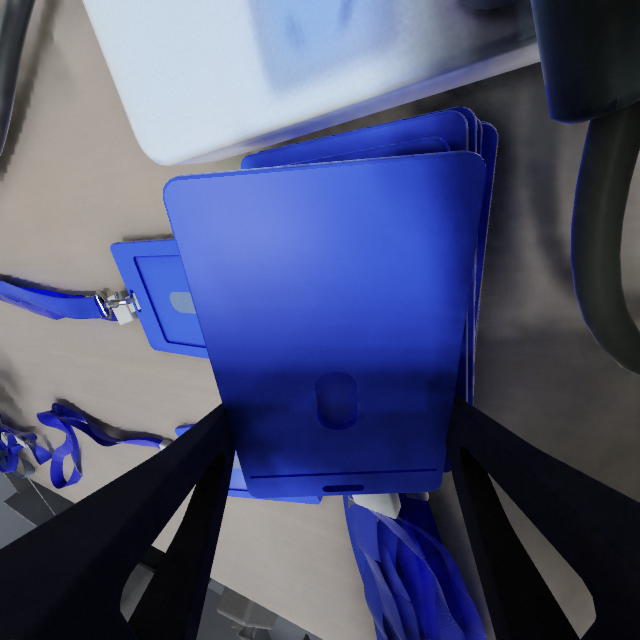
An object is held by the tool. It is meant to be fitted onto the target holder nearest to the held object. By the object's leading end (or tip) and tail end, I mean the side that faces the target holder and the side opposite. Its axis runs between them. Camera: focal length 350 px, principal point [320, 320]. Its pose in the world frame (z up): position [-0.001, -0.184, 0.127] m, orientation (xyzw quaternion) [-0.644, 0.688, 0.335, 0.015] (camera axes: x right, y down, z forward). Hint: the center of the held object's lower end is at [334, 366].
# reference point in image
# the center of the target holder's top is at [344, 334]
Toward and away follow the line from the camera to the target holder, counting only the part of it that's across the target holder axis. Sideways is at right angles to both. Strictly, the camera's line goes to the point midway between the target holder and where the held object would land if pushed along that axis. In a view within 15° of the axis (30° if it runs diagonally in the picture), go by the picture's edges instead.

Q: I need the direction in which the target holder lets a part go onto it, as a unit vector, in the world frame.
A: [0.00, 0.00, -1.00]
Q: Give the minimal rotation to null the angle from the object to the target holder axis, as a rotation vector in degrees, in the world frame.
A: [-26, 5, 0]
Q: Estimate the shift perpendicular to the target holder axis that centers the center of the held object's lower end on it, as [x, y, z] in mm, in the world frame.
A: [0.5, 4.9, 0.0]
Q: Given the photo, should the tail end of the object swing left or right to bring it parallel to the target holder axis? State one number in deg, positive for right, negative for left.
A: -23
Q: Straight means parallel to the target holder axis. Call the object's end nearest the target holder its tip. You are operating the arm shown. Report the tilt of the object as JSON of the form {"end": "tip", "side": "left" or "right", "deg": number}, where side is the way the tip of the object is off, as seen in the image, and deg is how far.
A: {"end": "tip", "side": "left", "deg": 23}
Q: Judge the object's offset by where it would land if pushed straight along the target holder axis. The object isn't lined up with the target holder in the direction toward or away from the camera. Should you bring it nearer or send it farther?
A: Farther
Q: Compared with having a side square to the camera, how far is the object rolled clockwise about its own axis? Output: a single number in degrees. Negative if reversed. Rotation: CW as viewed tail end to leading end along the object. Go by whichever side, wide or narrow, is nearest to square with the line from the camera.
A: -2
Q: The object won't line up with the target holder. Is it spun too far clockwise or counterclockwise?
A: It's spun 7° too far clockwise.
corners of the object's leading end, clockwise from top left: [163, 175], [482, 148], [437, 481], [251, 488]
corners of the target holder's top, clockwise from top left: [222, 175], [448, 131], [455, 477], [291, 435]
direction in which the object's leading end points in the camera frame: [0.01, -0.50, 0.87]
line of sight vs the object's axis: 37°
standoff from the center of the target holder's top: 18.5 mm
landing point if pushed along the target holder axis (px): [357, 336]
